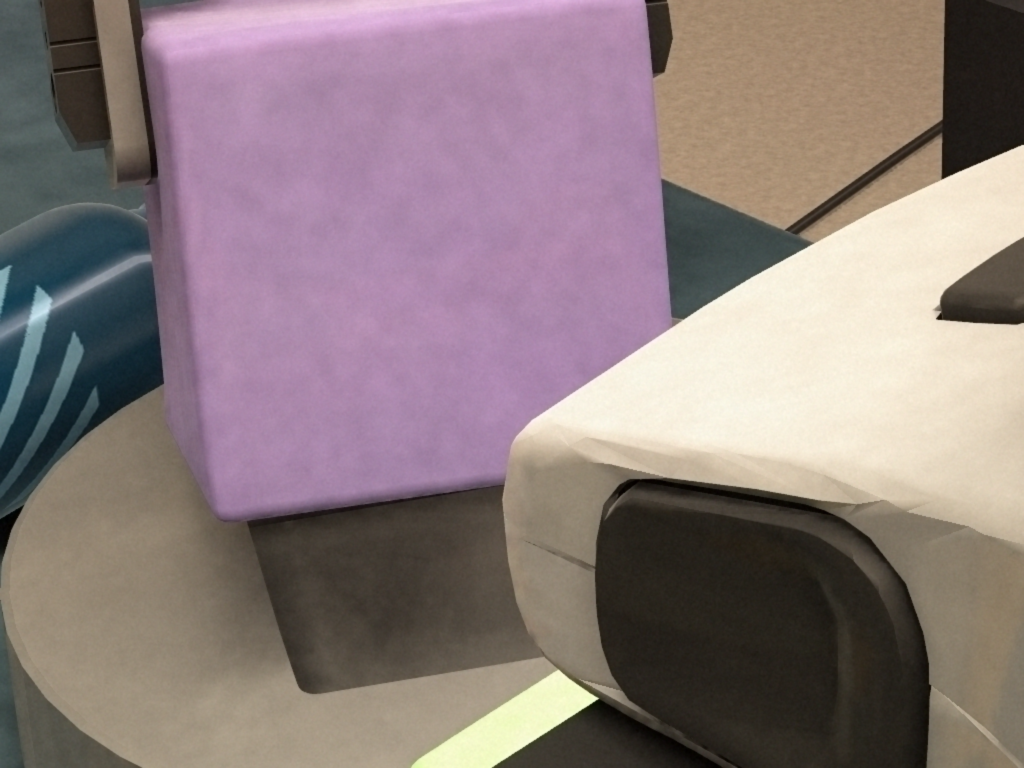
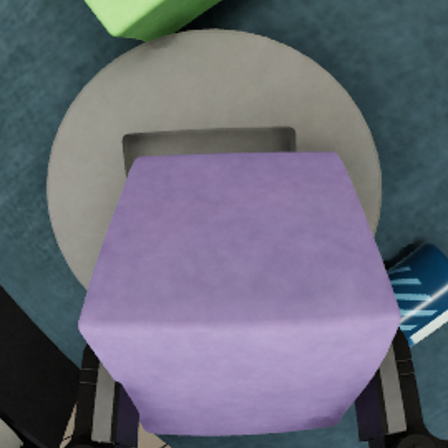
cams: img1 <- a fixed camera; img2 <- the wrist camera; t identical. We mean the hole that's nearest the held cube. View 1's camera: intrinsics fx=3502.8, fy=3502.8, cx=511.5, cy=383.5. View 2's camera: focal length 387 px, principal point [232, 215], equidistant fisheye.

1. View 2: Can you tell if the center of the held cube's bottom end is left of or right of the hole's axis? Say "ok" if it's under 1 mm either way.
right

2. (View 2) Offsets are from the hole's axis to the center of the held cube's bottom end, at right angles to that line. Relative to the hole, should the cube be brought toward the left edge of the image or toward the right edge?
It should be brought toward the left edge.

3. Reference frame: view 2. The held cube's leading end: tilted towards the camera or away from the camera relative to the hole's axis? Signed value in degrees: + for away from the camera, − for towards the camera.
-18.0
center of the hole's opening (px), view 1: [484, 533]
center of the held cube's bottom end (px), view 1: [412, 446]
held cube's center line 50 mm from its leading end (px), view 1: [379, 129]
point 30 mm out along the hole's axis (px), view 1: [475, 369]
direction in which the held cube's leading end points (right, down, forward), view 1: [0.09, 0.97, 0.21]
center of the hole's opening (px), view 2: [212, 212]
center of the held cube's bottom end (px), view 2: [238, 228]
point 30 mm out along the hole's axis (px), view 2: [209, 242]
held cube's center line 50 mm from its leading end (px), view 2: [241, 338]
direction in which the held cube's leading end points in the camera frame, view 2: [-0.01, -0.64, 0.77]
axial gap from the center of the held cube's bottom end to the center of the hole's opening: 17.8 mm
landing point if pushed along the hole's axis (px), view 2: [237, 211]
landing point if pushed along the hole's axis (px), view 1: [418, 543]
